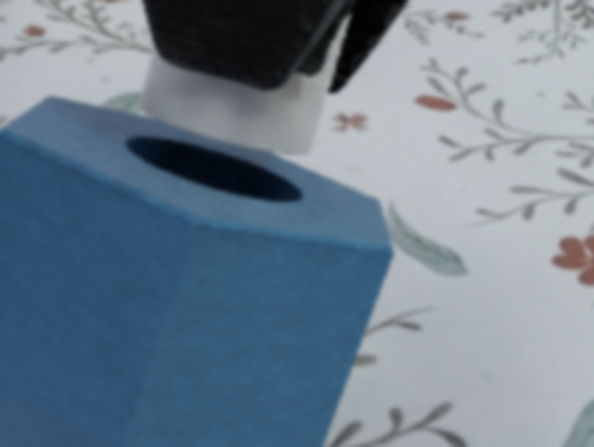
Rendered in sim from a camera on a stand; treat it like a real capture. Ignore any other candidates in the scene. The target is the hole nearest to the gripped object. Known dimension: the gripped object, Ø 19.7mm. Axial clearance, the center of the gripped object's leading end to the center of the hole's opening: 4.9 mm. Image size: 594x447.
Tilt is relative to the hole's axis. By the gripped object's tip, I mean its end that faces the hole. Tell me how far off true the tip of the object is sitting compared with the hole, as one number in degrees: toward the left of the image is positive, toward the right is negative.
-3°
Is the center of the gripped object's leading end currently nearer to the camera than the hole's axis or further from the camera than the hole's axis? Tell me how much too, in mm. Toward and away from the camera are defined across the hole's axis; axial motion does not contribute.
further, 0.2 mm
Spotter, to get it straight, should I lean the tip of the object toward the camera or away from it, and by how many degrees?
Away from the camera, 2°
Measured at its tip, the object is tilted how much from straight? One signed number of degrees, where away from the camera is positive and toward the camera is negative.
-2°
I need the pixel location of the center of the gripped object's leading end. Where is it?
(227, 129)
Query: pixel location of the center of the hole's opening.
(217, 169)
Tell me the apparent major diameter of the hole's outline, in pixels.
185 px
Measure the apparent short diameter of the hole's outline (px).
37 px
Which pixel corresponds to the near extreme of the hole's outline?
(210, 187)
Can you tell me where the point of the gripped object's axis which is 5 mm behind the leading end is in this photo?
(238, 89)
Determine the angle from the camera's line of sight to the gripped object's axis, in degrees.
81 degrees
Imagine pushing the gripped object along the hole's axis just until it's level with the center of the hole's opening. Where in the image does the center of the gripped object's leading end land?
(214, 167)
